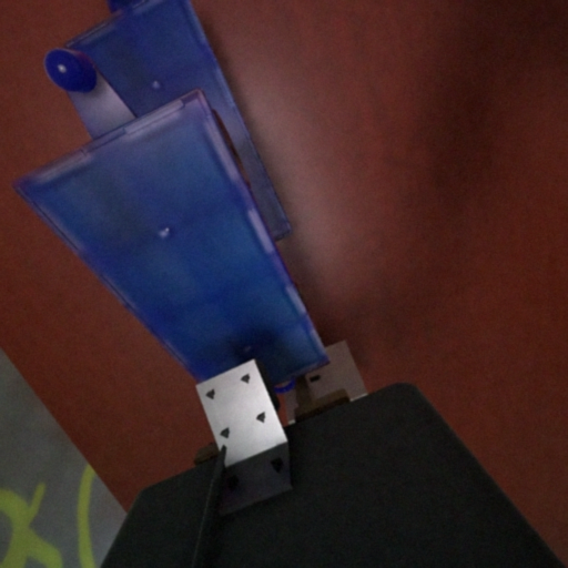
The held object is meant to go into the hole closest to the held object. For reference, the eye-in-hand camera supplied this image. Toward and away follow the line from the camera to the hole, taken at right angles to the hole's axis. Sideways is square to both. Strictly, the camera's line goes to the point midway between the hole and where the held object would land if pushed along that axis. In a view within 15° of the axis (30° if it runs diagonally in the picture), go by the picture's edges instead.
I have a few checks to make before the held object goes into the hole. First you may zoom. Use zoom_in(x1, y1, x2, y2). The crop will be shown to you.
zoom_in(200, 310, 370, 480)
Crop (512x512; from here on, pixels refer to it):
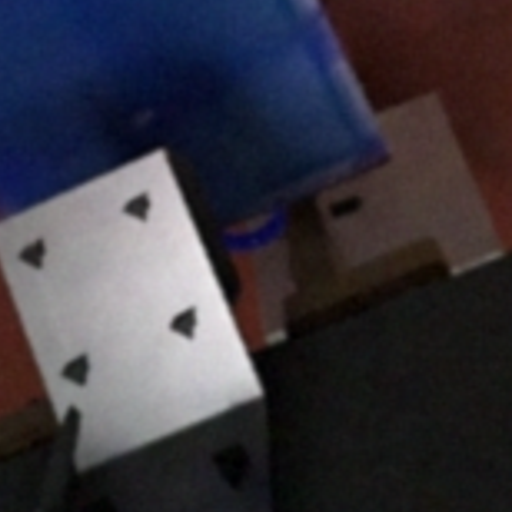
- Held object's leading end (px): (260, 243)
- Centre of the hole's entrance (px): (316, 217)
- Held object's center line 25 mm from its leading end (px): (217, 179)
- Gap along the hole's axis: 17.2 mm
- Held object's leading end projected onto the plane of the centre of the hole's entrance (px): (286, 280)
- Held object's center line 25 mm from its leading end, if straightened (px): (218, 182)
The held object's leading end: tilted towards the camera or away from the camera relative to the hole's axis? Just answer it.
Towards
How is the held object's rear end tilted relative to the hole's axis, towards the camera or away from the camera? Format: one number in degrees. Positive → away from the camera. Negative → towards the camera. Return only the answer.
2
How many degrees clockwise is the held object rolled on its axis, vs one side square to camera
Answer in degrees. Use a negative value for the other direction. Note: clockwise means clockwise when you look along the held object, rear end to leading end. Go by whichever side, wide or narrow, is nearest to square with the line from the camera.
19
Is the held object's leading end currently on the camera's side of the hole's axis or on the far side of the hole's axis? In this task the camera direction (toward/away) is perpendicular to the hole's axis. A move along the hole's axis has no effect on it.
Camera's side
